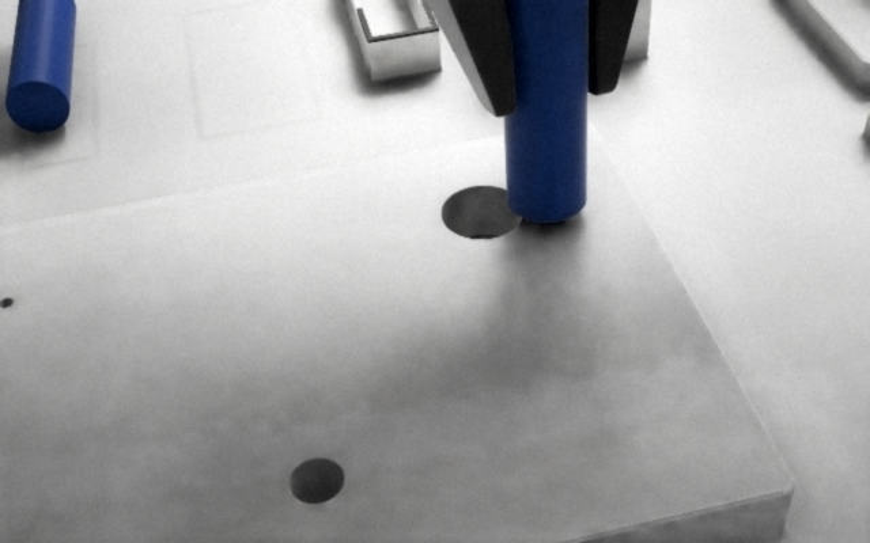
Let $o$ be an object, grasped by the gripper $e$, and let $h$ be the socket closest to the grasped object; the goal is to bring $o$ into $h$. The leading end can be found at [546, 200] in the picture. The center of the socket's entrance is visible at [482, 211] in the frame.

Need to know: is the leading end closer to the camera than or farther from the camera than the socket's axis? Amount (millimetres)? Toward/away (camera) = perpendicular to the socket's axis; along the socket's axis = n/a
0.2 mm closer
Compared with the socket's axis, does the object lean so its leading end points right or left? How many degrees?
1° right
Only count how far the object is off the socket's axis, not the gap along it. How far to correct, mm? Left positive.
13.2 mm
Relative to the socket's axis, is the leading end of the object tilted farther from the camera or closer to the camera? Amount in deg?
4° closer
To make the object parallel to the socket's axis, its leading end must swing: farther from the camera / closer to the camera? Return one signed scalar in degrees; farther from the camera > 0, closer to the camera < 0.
+4
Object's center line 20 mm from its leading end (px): [545, 116]
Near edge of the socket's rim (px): [481, 238]
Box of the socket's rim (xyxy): [441, 185, 523, 238]
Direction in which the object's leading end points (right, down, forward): [0.08, 0.78, 0.63]
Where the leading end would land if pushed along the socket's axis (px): [546, 211]
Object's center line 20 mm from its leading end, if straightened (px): [547, 120]
